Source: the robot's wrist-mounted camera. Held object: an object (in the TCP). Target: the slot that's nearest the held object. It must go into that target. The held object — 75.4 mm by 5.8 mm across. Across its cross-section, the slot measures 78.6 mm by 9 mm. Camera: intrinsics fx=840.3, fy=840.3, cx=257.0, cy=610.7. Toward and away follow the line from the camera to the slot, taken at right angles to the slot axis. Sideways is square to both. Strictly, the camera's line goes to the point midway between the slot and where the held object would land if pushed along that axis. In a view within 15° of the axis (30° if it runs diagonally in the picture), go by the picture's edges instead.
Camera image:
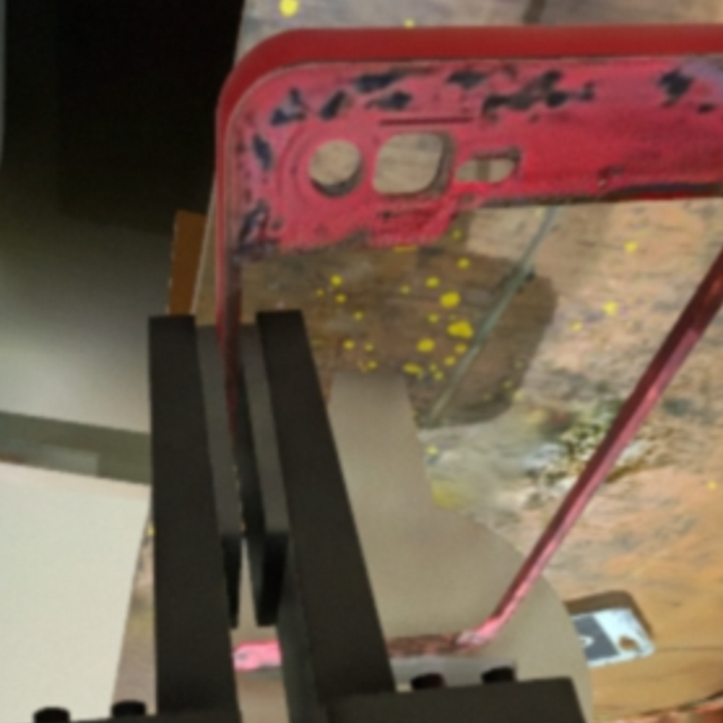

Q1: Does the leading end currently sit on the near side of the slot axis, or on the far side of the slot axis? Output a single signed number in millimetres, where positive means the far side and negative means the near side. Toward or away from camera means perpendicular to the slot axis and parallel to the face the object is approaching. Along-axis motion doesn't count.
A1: -4.0

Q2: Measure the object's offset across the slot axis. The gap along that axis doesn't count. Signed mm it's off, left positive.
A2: 8.8 mm

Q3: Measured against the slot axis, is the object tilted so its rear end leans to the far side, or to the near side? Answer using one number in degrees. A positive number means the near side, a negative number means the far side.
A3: -2

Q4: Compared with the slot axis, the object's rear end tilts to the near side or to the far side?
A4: far side

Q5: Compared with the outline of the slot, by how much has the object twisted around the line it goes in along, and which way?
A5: Anticlockwise, 8°.

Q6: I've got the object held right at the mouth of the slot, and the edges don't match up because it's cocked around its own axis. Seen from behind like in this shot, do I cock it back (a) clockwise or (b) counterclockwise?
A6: a

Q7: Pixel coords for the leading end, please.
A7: [353, 653]

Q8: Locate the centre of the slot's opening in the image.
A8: [381, 669]

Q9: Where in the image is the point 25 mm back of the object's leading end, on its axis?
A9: [368, 610]

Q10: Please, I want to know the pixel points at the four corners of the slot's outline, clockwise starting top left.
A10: [243, 649], [517, 659], [521, 689], [242, 679]

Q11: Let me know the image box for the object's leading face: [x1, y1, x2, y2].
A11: [230, 633, 475, 673]

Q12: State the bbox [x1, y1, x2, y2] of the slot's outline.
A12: [242, 649, 521, 689]

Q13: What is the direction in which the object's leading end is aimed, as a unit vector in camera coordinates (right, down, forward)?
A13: [-0.05, 0.47, 0.88]

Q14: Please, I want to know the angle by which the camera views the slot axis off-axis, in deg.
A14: 24

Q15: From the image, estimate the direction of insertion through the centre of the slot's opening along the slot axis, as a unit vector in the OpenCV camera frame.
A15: [-0.04, 0.43, 0.90]

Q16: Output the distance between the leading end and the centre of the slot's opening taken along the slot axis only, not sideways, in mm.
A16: 11.6

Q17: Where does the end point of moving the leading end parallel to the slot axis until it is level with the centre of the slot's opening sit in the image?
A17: [347, 669]

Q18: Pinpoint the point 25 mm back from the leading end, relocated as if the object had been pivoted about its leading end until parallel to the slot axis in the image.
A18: [367, 613]
